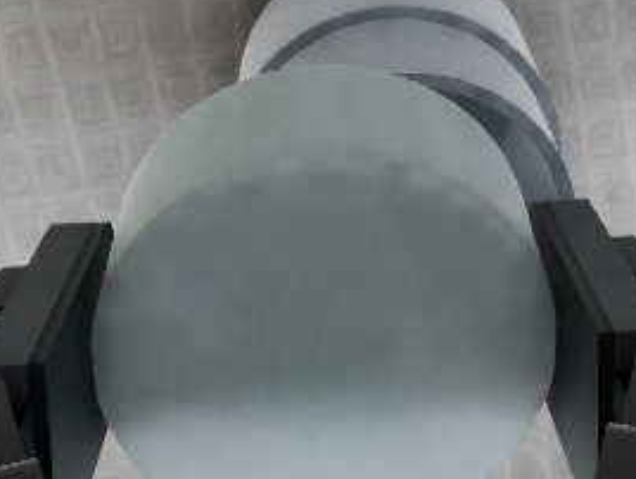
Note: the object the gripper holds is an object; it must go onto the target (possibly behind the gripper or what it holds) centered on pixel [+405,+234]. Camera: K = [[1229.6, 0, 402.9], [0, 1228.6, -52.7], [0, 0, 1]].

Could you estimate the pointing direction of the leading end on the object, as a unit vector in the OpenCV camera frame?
[-0.07, -0.35, 0.93]
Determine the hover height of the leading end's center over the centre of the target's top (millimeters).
2.9
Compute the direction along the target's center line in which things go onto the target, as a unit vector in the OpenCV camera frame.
[-0.07, -0.27, 0.96]
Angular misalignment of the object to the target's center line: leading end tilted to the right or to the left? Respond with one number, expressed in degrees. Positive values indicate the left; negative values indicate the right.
0
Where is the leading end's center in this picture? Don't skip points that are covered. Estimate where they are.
(324, 247)
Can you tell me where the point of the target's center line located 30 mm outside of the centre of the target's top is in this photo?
(424, 375)
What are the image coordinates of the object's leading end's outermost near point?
(308, 64)
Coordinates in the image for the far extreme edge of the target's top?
(415, 385)
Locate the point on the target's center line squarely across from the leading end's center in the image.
(407, 246)
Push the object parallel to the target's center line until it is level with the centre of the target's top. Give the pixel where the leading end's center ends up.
(324, 235)
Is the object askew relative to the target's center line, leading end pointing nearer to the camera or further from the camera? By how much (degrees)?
5° nearer
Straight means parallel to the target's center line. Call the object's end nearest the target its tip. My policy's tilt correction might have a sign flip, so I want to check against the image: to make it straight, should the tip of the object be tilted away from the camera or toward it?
The tip should be tilted away from the camera.
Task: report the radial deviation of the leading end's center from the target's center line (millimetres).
10.5
